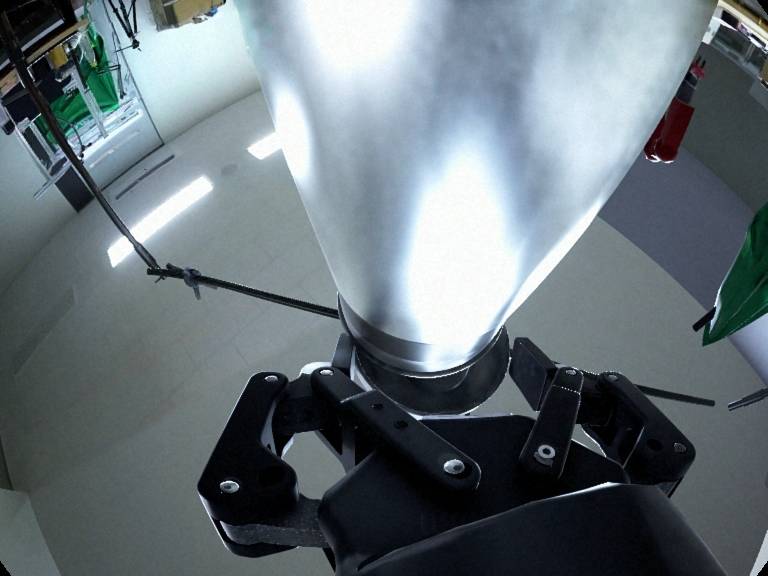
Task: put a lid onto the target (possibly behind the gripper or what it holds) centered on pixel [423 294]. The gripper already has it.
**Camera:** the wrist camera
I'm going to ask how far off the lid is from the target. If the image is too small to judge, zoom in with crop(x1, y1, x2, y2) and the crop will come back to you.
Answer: crop(240, 100, 620, 480)
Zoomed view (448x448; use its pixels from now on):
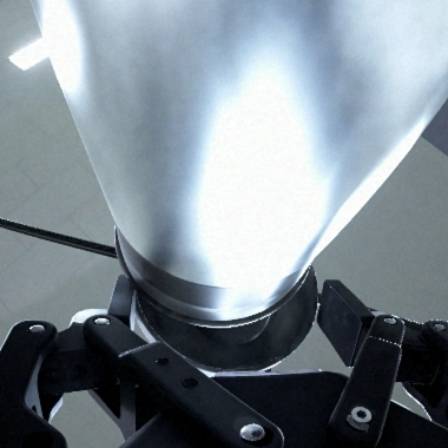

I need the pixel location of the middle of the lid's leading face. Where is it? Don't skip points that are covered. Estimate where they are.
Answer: [229, 277]

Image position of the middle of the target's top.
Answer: [216, 228]

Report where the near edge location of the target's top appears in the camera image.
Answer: [189, 325]

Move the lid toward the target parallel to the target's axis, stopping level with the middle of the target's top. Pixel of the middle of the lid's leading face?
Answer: [235, 258]

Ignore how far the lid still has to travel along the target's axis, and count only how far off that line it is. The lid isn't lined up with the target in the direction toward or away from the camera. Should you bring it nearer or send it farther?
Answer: Farther

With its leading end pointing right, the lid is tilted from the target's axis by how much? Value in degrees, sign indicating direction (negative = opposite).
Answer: +4.0

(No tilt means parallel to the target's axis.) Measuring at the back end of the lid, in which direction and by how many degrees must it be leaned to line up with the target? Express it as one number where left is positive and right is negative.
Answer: -4.0°

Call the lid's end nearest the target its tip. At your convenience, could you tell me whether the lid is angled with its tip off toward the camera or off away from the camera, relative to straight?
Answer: Away

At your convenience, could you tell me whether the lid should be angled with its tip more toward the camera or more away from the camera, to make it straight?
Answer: Toward
